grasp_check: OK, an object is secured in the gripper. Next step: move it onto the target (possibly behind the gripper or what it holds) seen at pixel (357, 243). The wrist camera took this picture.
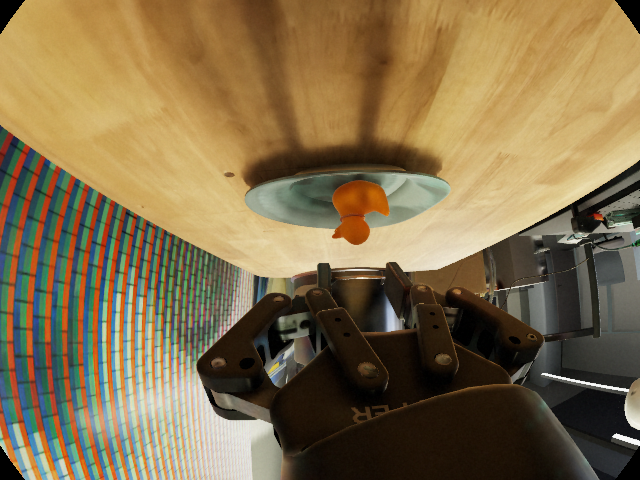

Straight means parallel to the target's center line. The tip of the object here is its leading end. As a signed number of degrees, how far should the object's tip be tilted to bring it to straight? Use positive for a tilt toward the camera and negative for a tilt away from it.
+3°
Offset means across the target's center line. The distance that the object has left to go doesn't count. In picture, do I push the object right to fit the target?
Yes
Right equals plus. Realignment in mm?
9.7 mm
